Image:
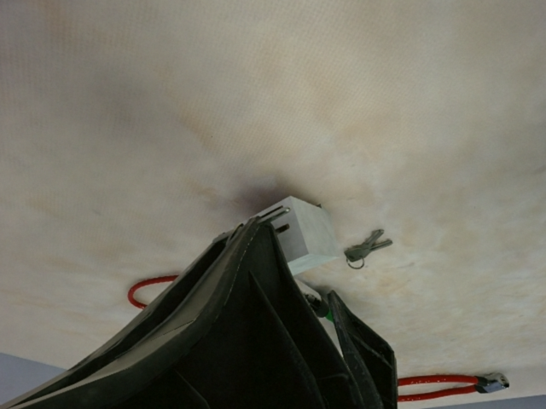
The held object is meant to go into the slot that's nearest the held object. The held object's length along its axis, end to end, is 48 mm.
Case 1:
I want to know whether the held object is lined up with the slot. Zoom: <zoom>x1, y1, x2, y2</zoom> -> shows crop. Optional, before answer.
<zoom>190, 150, 330, 290</zoom>
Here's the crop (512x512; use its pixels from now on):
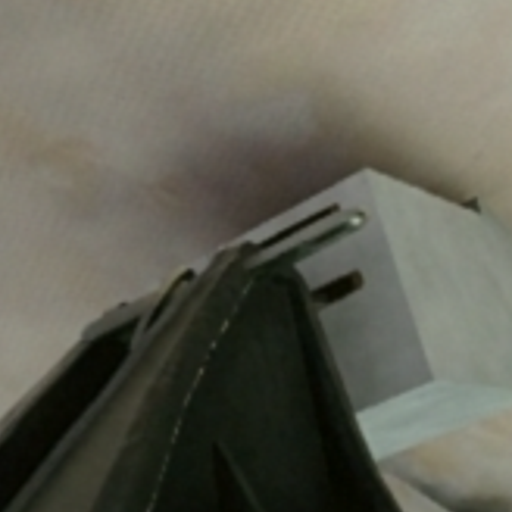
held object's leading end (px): [319, 306]
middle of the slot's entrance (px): [306, 304]
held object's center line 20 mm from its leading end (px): [246, 305]
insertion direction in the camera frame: [0.55, 0.18, 0.81]
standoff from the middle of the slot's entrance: 0.10 cm
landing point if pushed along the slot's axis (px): [322, 306]
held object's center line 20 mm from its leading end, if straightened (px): [241, 290]

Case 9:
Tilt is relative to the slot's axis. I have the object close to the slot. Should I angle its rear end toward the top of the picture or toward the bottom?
Top

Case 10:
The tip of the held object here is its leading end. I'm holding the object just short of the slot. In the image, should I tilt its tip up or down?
Down

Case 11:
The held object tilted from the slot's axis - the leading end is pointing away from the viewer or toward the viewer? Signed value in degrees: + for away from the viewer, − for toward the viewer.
4

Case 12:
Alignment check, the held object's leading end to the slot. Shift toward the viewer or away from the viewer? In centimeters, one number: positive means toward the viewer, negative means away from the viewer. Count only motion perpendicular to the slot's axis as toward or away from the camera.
-0.30

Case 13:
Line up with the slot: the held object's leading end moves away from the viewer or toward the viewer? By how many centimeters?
away, 0.30 cm
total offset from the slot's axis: 0.30 cm
